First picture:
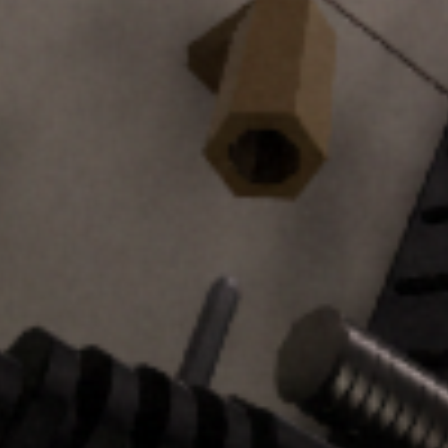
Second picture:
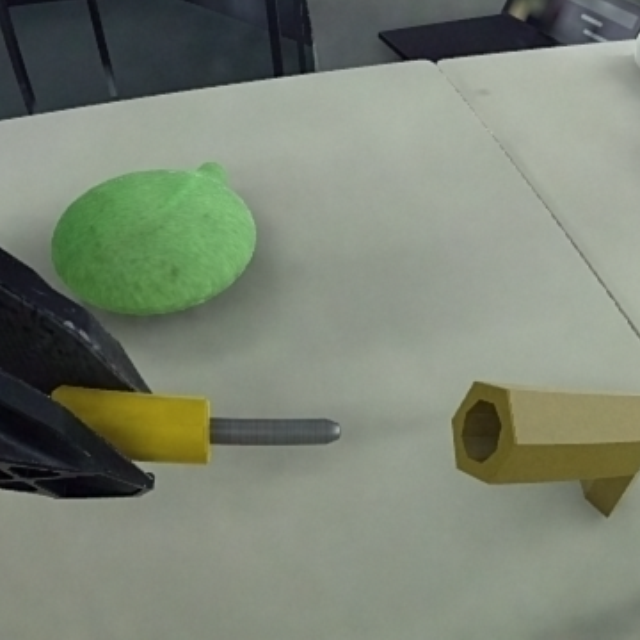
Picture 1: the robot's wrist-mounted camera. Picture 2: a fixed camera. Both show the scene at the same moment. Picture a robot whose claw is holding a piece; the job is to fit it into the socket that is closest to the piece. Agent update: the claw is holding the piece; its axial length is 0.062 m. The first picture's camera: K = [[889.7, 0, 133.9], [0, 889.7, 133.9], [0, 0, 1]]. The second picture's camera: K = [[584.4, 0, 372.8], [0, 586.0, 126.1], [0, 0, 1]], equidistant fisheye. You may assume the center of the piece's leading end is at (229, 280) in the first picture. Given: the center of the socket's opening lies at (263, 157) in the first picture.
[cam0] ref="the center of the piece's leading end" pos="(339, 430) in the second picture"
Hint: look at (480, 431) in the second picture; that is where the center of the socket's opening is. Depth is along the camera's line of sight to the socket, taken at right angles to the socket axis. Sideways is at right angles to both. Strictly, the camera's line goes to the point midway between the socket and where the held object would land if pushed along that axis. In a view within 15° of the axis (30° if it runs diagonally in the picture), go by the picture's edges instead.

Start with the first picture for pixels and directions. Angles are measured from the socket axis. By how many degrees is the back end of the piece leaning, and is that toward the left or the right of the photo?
8°, toward the left.
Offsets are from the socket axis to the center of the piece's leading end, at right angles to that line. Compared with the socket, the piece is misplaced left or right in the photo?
Left
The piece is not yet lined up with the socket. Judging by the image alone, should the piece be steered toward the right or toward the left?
Toward the right
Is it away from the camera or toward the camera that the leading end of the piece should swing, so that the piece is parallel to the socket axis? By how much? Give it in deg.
Away, 13°
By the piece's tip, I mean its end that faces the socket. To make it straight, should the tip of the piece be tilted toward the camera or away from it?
The tip should be tilted 13° away from the camera.
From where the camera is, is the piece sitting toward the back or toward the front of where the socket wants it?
back
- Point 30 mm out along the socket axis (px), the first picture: (247, 251)
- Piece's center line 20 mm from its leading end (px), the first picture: (195, 372)
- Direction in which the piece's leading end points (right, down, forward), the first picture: [0.36, -0.71, 0.60]
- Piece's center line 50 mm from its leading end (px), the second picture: (107, 424)
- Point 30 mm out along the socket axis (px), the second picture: (368, 422)
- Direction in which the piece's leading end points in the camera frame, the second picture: [0.97, 0.07, 0.23]
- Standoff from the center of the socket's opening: 34.9 mm
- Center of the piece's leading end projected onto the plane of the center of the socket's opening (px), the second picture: (470, 441)
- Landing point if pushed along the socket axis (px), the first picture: (250, 168)
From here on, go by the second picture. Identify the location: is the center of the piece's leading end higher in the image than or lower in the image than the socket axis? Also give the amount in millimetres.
Lower, 2.6 mm
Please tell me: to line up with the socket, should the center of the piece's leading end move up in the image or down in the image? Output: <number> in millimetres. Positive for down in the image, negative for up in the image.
-2.6
